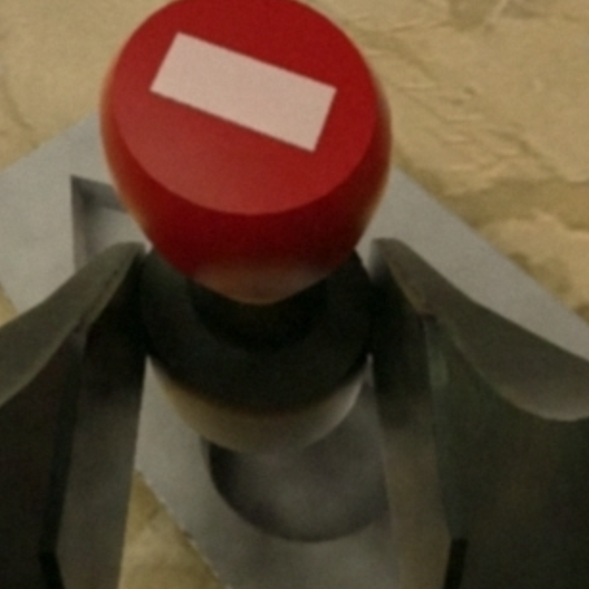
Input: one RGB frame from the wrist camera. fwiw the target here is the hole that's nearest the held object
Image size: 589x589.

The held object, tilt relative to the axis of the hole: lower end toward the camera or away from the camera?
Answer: Away
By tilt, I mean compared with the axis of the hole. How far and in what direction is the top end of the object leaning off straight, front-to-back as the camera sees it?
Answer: 5° toward the camera
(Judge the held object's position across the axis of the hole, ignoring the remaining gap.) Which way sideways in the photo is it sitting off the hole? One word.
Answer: left
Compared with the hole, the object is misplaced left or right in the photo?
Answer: Left
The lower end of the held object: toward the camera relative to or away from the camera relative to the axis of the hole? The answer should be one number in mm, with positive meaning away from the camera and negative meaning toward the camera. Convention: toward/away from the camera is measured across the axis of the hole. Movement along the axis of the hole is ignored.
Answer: +9.7
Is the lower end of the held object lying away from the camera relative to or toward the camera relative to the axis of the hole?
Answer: Away
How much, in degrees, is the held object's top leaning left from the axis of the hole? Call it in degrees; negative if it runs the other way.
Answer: -3
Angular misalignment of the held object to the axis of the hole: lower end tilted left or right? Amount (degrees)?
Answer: Left, 3°
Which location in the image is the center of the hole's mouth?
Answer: (302, 432)
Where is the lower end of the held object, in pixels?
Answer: (256, 346)
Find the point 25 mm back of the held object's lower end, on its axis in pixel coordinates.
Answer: (249, 285)
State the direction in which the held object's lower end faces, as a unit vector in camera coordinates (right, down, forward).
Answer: [0.02, 0.51, 0.86]
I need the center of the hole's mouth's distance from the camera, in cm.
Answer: 17.3 cm
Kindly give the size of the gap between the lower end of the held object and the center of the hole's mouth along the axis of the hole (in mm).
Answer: 19.4 mm
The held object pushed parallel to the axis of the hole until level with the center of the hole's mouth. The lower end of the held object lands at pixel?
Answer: (268, 390)
